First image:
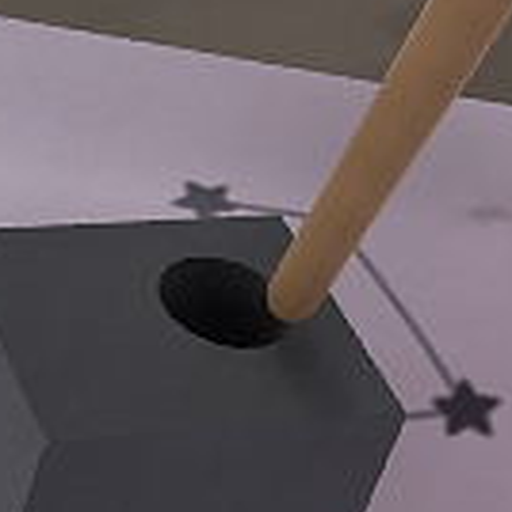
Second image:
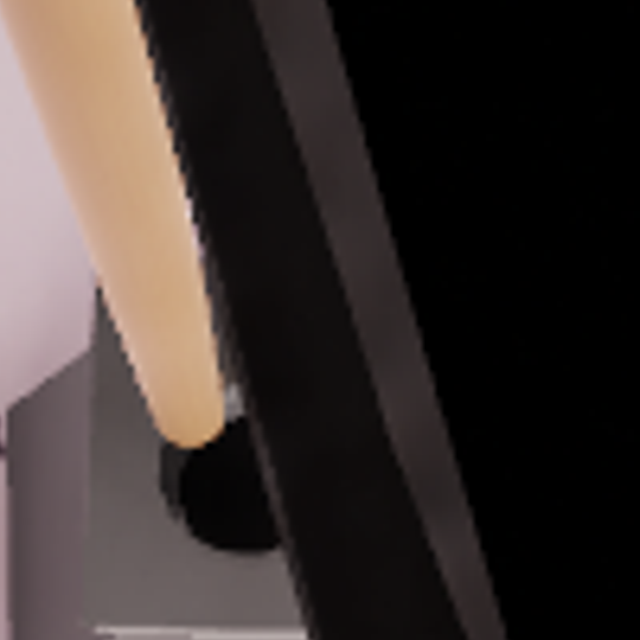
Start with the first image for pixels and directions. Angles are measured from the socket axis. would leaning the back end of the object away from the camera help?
yes
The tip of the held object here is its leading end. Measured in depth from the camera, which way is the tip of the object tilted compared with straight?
Away from the camera
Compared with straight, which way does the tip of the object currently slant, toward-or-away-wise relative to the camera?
Away from the camera
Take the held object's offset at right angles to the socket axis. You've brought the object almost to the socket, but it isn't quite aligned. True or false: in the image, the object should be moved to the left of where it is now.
True
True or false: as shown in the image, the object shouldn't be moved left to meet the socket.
False
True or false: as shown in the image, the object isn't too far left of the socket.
True
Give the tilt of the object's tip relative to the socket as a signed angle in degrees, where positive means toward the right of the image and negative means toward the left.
-7.2°
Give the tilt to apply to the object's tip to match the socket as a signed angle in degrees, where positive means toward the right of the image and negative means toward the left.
+7.2°
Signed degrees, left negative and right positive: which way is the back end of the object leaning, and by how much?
+7.2°
